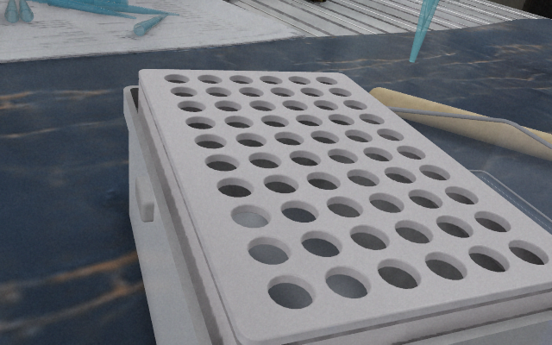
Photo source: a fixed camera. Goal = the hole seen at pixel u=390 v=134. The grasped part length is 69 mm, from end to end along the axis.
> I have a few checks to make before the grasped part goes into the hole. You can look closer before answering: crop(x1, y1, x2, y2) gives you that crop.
crop(280, 0, 500, 220)
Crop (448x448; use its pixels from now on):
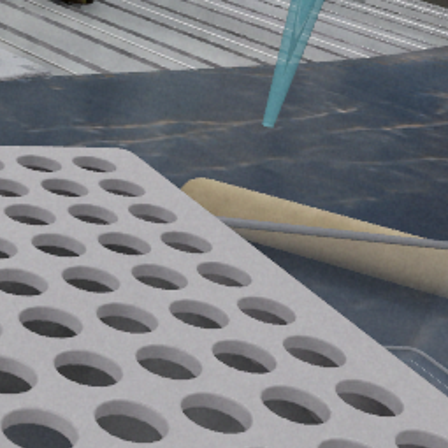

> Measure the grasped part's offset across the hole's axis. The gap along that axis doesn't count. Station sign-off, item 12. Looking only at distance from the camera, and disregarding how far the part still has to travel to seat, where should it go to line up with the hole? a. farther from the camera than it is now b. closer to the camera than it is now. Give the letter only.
b

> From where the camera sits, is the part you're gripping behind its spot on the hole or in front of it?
Behind

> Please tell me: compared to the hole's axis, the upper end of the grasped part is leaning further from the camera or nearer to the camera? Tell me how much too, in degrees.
nearer, 2 degrees

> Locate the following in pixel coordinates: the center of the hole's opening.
(224, 273)

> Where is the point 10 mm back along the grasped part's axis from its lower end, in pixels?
(290, 53)

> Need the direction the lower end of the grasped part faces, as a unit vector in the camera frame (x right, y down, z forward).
[-0.15, 0.84, 0.52]

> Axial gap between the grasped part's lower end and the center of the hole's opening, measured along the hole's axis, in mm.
20 mm

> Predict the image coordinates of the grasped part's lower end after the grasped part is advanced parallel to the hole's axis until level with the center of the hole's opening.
(230, 254)

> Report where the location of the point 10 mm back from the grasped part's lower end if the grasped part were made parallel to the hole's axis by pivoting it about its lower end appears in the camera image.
(289, 52)
